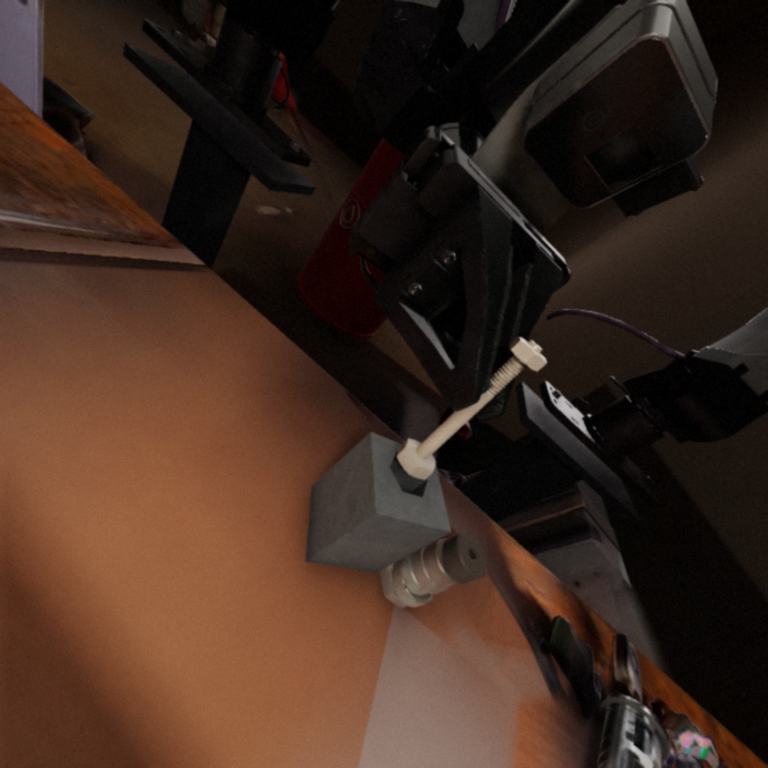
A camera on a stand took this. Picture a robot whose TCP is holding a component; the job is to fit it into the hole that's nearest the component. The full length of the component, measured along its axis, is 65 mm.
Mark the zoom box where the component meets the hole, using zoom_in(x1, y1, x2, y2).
zoom_in(300, 330, 540, 570)
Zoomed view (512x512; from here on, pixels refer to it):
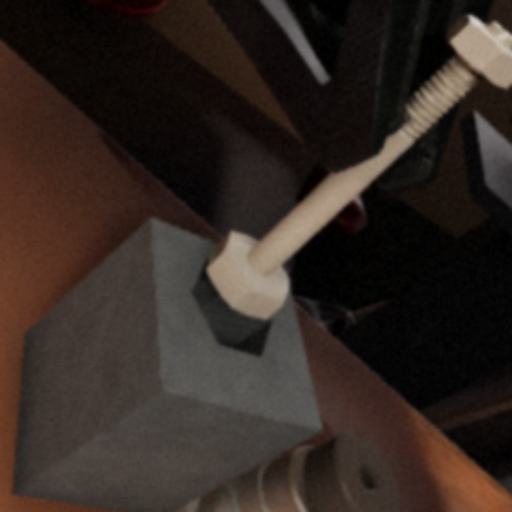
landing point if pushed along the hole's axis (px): (225, 293)
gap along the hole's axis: 3.7 mm
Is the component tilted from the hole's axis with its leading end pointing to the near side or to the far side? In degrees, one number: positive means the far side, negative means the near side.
-5
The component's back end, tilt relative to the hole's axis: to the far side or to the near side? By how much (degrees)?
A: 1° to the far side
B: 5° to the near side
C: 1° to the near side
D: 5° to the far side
D
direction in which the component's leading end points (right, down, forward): [-0.59, 0.69, 0.42]
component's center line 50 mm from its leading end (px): (430, 102)
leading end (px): (237, 284)
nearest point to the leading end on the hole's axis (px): (245, 297)
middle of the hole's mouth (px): (233, 306)
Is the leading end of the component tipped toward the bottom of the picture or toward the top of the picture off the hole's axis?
down
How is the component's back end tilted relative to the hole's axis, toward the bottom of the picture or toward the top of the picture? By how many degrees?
up, 5°
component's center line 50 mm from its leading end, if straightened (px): (445, 127)
